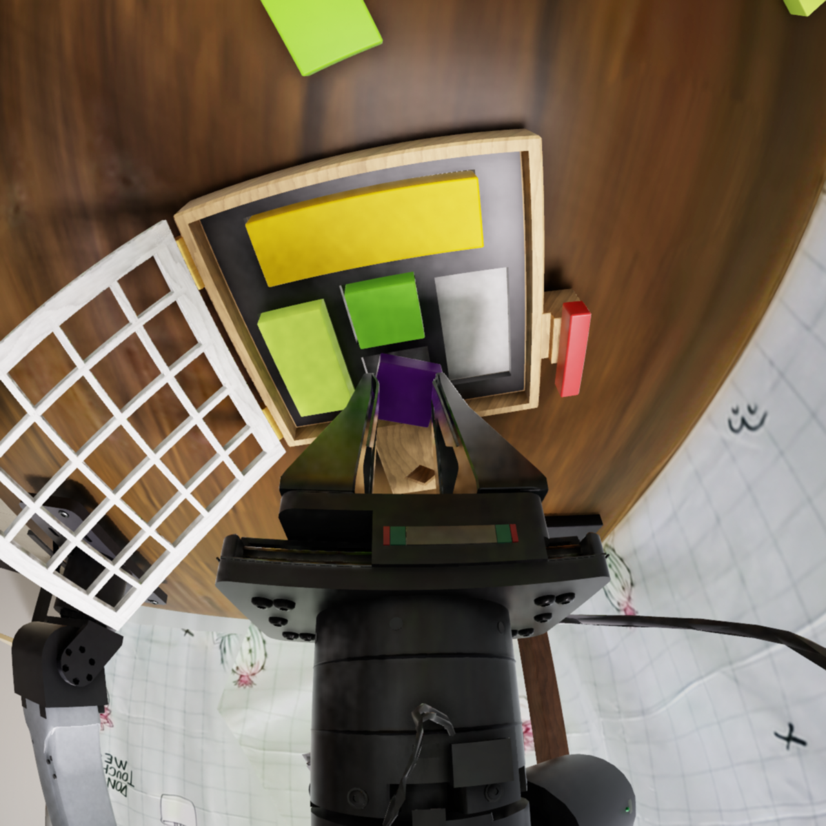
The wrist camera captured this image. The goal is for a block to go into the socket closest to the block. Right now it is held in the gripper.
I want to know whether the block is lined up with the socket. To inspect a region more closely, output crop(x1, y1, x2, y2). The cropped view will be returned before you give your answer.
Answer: crop(310, 280, 470, 440)
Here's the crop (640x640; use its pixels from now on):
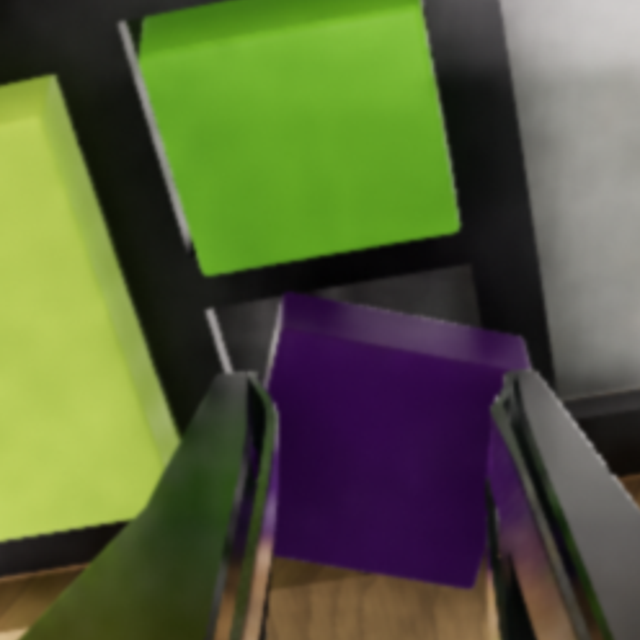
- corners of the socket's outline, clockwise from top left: (204, 309), (471, 262), (505, 456), (263, 496)
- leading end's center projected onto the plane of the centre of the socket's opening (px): (376, 386)
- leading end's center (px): (378, 420)
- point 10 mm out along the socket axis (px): (365, 444)
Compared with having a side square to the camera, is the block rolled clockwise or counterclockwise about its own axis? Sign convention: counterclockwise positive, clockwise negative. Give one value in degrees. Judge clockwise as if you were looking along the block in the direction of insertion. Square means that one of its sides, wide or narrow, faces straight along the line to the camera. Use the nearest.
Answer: -15
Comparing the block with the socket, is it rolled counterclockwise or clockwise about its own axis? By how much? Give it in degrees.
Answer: clockwise, 23 degrees
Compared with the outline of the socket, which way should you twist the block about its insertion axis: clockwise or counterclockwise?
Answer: Twist it counterclockwise.
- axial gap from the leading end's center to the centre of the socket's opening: 5.8 mm
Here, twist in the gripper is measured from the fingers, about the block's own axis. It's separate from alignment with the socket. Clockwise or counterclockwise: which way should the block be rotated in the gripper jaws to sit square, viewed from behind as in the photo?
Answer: Counterclockwise
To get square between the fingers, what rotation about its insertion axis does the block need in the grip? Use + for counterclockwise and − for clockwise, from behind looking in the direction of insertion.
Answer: 10°
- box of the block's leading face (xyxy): [238, 288, 525, 542]
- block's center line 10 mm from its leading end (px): (381, 462)
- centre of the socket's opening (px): (361, 385)
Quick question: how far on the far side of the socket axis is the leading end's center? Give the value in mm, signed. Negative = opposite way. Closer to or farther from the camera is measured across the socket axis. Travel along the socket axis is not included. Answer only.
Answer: +0.3
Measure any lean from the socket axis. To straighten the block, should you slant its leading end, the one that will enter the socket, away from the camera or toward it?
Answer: toward
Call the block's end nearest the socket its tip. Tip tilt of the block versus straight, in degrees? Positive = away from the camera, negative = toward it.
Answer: +15°
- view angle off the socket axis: 41 degrees
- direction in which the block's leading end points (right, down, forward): [-0.04, -0.51, 0.86]
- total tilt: 15 degrees
